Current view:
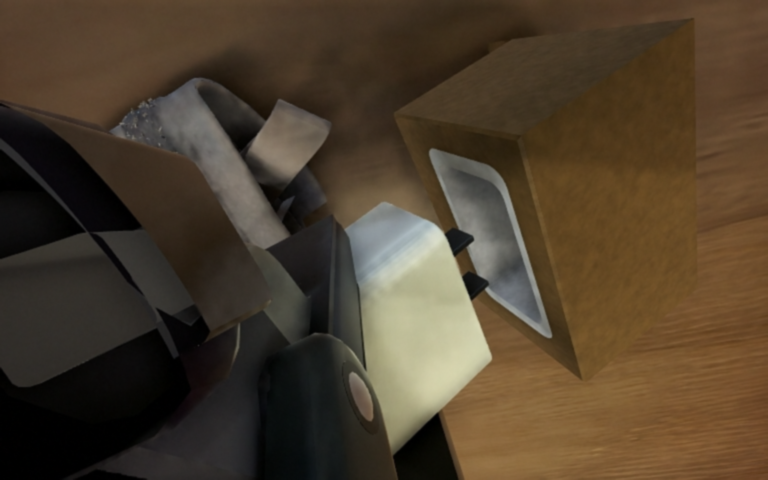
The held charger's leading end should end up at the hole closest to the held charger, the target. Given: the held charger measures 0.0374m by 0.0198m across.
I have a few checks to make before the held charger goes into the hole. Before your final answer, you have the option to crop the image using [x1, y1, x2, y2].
[320, 20, 660, 360]
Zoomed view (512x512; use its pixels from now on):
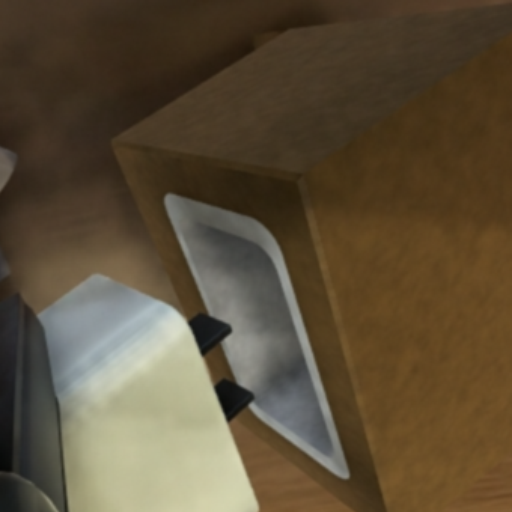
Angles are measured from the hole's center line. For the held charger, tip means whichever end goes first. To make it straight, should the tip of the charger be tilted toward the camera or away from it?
The tip should be tilted 6° toward the camera.
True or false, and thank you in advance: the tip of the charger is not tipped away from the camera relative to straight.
False
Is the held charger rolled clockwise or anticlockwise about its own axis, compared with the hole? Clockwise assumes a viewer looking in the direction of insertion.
Clockwise
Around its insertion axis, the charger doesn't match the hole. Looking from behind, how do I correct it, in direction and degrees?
Counter-clockwise by 2°
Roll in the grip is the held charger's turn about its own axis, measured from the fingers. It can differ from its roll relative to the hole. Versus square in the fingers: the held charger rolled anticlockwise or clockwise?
Clockwise
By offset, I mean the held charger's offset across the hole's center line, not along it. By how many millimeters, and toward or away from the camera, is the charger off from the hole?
2.3 mm toward the camera.
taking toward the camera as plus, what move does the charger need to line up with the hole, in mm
-2.3 mm
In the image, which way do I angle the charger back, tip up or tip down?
Tip down
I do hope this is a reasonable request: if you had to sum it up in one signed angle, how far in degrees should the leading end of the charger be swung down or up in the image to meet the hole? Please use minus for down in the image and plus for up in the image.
-4°
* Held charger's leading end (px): (228, 355)
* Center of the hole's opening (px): (257, 341)
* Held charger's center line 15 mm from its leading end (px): (148, 423)
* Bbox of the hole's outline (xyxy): [173, 213, 339, 465]
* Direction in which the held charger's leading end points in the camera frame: [0.76, -0.58, 0.28]
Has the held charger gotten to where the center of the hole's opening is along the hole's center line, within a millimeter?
No
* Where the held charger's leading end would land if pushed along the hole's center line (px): (259, 333)
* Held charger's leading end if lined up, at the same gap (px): (227, 362)
